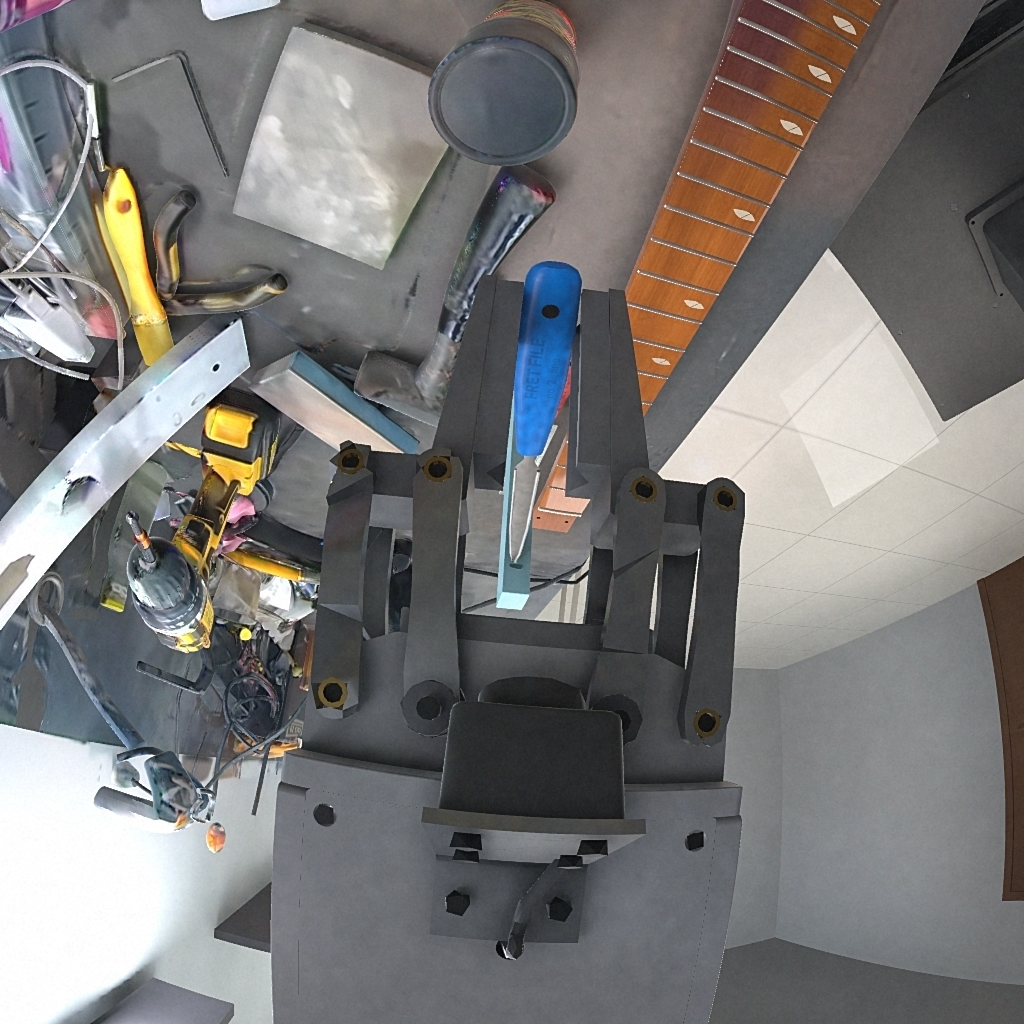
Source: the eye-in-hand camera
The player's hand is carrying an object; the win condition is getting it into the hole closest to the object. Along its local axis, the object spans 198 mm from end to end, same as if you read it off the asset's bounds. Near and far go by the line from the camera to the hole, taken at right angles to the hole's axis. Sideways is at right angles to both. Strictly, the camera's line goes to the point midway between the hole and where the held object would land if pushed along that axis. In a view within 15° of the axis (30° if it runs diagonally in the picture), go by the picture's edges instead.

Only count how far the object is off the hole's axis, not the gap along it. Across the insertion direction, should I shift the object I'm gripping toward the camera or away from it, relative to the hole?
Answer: I should shift it toward the camera.

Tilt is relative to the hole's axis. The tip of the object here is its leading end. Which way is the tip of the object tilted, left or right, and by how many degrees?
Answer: Right, 5 degrees

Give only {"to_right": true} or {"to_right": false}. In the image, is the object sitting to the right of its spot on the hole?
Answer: {"to_right": false}
